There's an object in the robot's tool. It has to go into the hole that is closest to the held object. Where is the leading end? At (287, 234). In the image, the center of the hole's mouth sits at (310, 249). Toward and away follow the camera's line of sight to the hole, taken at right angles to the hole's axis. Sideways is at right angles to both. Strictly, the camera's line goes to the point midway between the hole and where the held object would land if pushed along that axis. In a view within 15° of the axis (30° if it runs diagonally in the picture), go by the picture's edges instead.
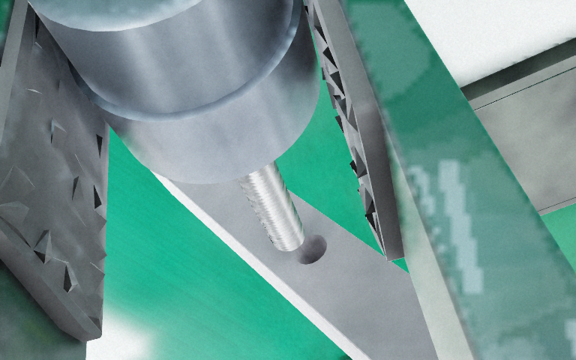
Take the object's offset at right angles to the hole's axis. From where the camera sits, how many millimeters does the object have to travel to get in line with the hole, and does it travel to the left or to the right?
2.2 mm, to the right
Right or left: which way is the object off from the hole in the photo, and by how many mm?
Left, 2.2 mm
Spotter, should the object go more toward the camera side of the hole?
No
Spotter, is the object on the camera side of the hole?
Yes
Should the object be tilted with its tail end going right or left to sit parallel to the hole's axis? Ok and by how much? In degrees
5.1° left
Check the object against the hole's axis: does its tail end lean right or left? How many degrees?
5.1° right
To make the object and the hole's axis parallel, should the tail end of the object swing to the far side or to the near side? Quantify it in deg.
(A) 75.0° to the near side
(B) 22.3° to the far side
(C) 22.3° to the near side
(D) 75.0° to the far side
B
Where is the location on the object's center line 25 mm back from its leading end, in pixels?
(264, 187)
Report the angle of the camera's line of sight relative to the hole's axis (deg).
44.4
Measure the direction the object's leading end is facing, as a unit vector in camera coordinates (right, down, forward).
[0.18, 0.44, 0.88]
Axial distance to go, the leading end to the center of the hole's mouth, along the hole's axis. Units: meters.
0.0115 m
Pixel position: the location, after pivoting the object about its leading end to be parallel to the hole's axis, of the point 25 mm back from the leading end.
(233, 164)
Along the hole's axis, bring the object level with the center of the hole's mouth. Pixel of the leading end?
(309, 262)
